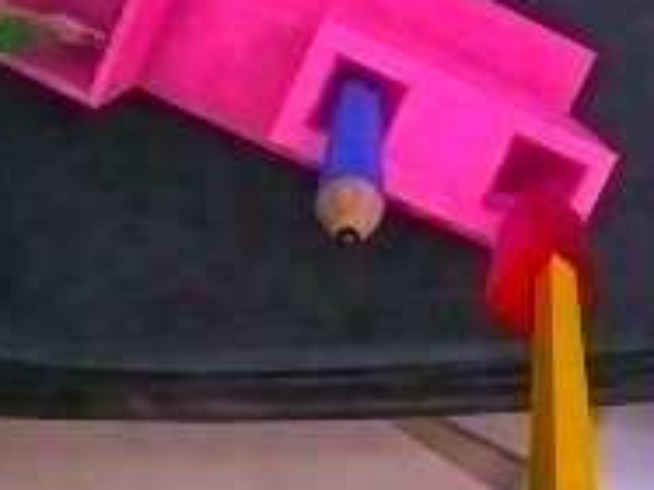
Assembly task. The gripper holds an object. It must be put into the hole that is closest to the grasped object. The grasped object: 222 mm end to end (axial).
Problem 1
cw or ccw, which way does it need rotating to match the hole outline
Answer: ccw
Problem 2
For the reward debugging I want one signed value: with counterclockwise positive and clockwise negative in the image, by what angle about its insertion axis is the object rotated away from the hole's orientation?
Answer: -11°
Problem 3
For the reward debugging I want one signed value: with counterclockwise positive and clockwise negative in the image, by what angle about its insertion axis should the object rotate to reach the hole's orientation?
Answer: 11°
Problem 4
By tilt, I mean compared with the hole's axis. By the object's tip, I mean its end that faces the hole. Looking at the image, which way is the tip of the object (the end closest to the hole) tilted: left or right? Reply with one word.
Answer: right
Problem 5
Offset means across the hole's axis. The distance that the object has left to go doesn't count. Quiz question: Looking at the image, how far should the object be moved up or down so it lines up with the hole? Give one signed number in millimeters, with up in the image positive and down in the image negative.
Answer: +5.1 mm
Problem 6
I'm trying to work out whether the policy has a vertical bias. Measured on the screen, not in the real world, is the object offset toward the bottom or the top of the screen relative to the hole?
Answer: Bottom
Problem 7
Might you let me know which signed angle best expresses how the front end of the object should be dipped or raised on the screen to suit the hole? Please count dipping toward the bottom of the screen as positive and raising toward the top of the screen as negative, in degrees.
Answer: -2°
